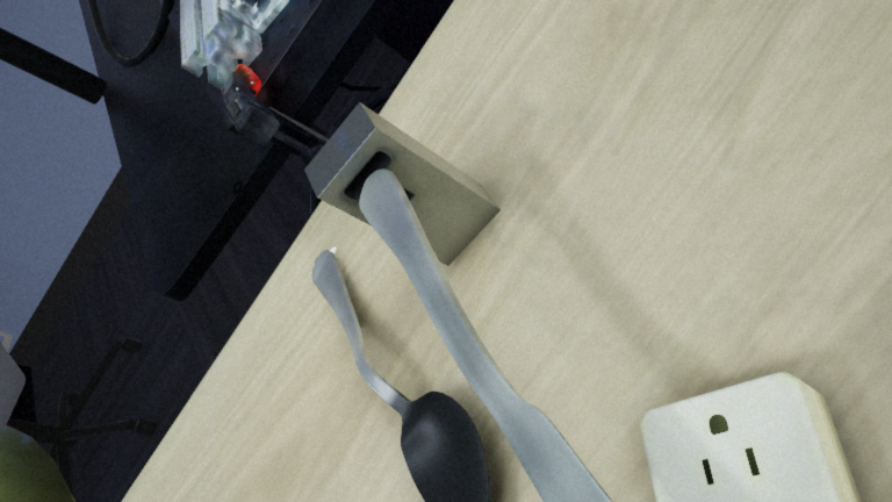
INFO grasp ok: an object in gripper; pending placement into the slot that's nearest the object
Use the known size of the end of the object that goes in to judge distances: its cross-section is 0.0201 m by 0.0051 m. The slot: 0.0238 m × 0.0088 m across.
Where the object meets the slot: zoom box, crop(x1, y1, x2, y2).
crop(290, 130, 470, 310)
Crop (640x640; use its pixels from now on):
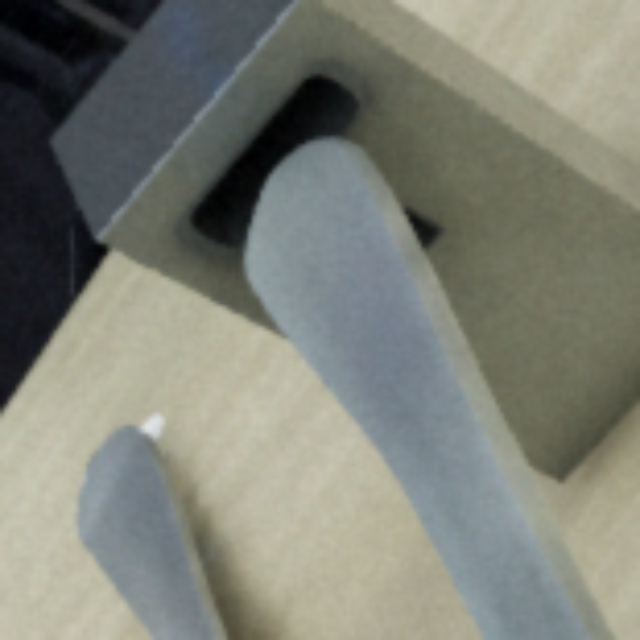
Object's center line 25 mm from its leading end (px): [361, 308]
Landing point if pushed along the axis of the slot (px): [274, 159]
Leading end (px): [282, 175]
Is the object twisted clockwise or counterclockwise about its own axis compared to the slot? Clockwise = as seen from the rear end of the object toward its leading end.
Counterclockwise
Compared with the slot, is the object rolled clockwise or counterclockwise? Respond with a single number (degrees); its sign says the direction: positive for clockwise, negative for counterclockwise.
-7
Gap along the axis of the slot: 3.2 mm
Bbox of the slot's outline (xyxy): [182, 67, 369, 254]
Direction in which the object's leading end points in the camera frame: [-0.41, -0.63, 0.66]
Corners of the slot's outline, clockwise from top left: [314, 67], [369, 102], [239, 254], [182, 224]
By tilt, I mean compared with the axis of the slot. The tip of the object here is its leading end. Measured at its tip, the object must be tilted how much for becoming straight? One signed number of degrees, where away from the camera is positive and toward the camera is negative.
+3°
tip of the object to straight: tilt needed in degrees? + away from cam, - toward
+3°
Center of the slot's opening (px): [275, 163]
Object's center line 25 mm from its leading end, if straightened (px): [355, 302]
